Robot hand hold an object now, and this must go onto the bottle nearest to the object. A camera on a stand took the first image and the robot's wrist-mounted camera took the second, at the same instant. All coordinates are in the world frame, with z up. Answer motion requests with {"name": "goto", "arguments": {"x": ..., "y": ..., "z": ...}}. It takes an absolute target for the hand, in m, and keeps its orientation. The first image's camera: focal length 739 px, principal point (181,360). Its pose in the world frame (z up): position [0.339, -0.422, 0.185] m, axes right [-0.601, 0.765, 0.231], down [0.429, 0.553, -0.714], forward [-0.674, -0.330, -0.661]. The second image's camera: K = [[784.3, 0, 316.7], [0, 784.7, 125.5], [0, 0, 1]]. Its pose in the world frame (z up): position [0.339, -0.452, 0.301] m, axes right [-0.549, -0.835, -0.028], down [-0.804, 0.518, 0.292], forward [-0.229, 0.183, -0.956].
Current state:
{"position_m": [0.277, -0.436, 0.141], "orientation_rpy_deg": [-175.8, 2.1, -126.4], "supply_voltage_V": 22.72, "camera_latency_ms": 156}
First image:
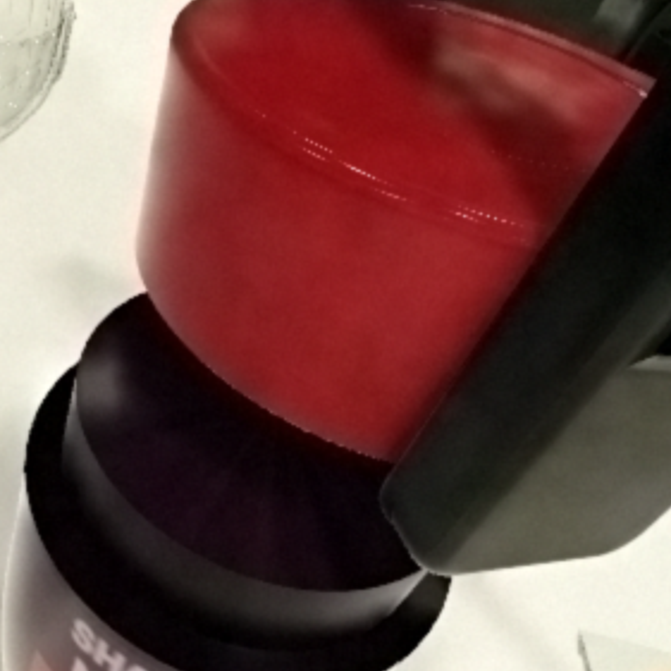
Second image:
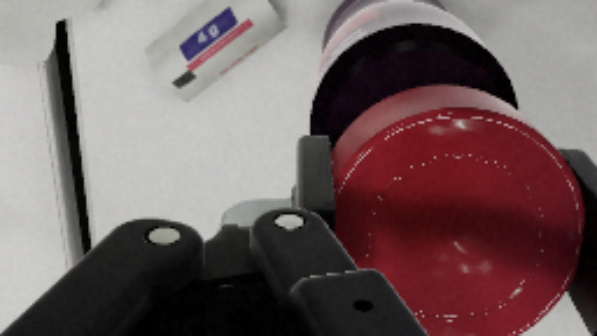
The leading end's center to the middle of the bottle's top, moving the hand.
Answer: {"name": "goto", "arguments": {"x": 0.285, "y": -0.438, "z": 0.127}}
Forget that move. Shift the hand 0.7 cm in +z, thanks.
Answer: {"name": "goto", "arguments": {"x": 0.277, "y": -0.436, "z": 0.148}}
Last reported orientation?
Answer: [-175.8, 2.1, -126.4]
